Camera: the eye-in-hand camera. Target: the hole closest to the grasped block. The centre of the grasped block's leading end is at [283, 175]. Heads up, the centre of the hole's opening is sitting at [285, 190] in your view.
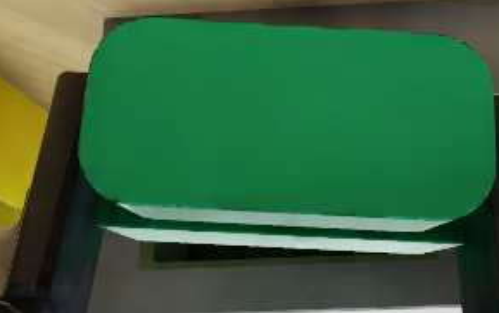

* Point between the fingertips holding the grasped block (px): [289, 96]
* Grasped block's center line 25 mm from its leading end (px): [285, 156]
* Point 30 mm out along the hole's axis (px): [273, 154]
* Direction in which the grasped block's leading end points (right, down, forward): [-0.04, 0.29, 0.96]

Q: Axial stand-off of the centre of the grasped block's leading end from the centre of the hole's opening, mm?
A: Hard to tell from nearly end-on: about 6 to 24 mm. A side view would settle it.
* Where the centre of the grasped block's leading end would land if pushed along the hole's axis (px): [288, 191]

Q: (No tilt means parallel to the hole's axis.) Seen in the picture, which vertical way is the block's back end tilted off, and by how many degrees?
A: Down, 7°

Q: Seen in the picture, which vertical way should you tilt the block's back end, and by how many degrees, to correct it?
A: Up, 7°

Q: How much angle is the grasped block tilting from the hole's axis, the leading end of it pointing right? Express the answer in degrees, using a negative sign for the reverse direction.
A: -6

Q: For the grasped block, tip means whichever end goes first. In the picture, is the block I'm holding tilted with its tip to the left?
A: Yes

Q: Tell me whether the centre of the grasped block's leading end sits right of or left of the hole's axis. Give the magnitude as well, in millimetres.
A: 0.6 mm right

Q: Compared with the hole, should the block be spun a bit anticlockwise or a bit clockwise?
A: anticlockwise
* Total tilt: 9°
